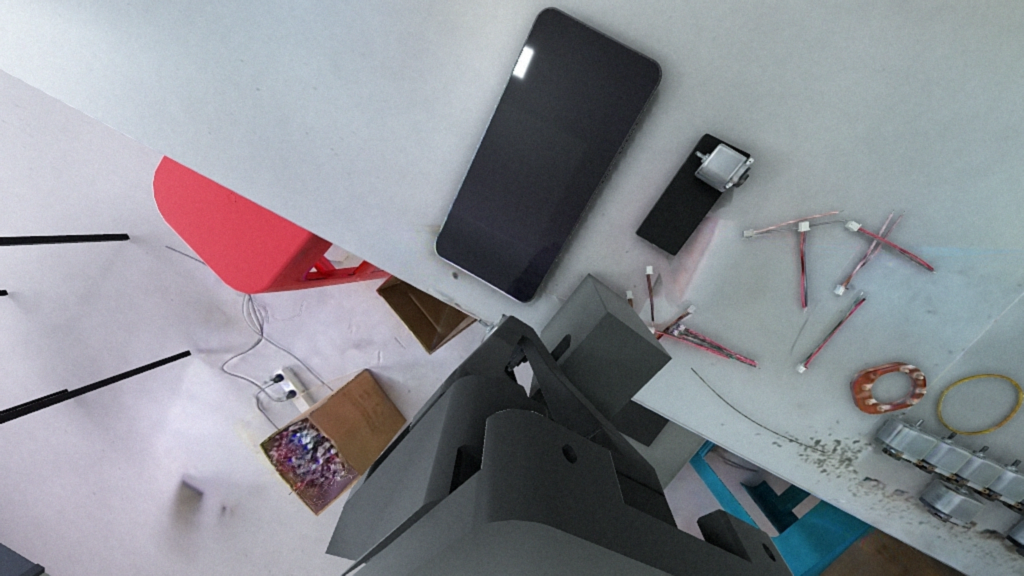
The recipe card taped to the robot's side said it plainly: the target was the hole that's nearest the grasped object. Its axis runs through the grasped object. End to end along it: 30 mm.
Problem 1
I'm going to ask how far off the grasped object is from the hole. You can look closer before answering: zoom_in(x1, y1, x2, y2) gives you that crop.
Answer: zoom_in(430, 310, 580, 460)
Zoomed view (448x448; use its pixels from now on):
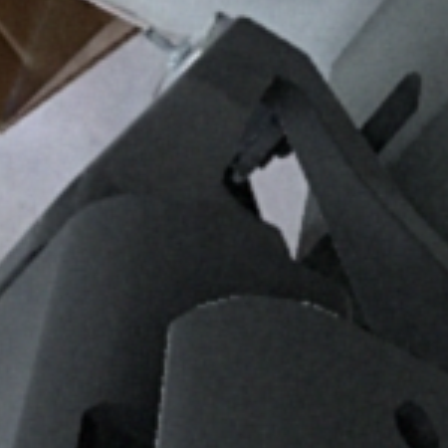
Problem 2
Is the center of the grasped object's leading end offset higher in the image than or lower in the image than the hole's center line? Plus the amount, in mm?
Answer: lower, 9.3 mm
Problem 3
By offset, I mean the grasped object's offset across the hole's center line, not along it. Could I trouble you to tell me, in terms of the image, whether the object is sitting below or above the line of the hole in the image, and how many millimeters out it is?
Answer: Below, 9.3 mm
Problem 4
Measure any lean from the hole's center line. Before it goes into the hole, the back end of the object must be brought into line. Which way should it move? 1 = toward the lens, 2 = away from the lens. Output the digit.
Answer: 2
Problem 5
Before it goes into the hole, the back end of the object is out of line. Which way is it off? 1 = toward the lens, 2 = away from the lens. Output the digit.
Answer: 1
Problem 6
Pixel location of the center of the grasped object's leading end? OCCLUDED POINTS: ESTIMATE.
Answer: (295, 138)
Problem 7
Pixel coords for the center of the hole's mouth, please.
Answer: (378, 128)
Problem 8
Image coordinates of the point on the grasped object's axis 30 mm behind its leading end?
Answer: (148, 31)
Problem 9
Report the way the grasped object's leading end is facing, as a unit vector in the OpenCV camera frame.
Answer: [0.79, 0.60, 0.12]
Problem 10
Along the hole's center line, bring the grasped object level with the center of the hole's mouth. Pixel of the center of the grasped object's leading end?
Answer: (345, 175)
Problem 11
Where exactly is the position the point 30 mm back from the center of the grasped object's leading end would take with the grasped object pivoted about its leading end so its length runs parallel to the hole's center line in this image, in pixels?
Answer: (148, 30)
